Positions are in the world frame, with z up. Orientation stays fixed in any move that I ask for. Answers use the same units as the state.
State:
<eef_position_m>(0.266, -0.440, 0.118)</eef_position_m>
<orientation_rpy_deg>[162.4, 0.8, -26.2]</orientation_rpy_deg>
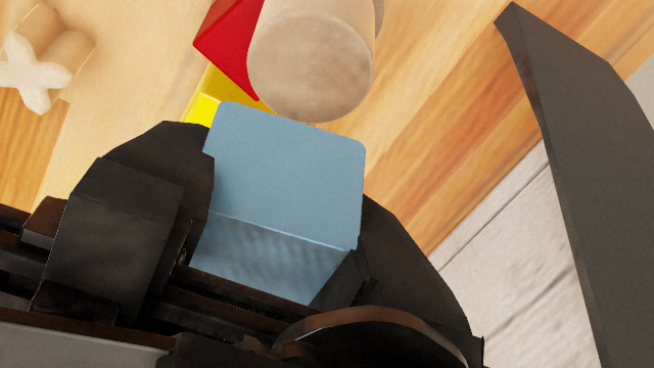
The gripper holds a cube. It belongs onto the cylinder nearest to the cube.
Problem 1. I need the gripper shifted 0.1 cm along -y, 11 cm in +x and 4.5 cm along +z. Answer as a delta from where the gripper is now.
(0.110, -0.001, 0.045)
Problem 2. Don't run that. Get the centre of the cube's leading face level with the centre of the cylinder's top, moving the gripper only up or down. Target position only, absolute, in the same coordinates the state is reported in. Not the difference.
(0.266, -0.440, 0.099)
